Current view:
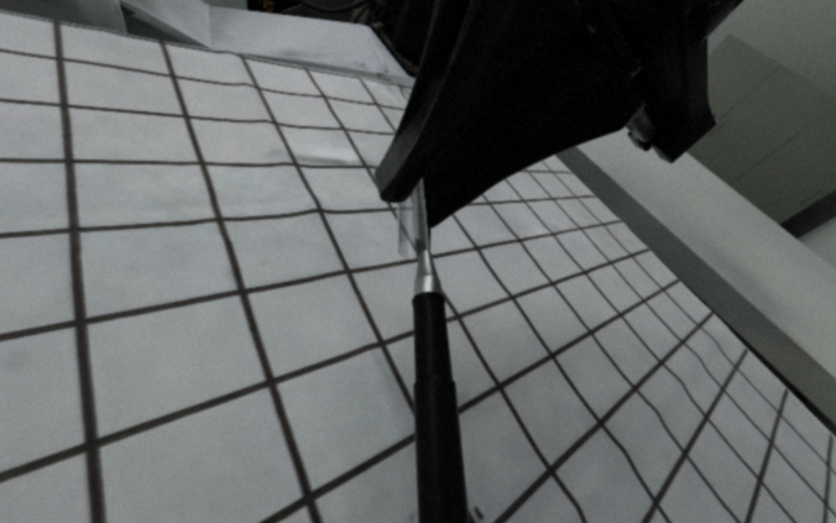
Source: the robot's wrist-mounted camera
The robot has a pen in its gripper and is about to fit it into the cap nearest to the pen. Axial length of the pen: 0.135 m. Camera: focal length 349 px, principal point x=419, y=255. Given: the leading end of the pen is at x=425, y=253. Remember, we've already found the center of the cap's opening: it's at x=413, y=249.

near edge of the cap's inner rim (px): x=412, y=239
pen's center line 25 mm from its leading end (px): x=430, y=335
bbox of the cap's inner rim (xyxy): [398, 239, 428, 259]
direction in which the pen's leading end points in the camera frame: [-0.04, -0.79, 0.62]
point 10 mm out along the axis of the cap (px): x=414, y=274
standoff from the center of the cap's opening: 6.8 mm
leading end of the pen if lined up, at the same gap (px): x=414, y=266
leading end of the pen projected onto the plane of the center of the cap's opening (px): x=423, y=236
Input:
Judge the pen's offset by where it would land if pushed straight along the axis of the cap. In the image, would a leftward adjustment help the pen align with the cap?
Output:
Yes
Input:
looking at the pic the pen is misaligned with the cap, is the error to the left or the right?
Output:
to the right
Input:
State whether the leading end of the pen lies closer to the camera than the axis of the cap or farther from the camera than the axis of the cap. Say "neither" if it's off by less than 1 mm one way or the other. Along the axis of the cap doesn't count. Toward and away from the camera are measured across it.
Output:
closer
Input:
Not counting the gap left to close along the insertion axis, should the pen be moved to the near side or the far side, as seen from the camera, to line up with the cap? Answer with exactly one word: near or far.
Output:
far
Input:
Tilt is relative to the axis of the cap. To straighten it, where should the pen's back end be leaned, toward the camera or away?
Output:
It should be leaned toward the camera.
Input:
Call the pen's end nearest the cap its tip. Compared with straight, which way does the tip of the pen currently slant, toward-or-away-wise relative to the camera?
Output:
Toward the camera
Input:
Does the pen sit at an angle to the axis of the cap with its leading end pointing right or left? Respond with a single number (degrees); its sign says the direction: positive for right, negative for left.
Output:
0
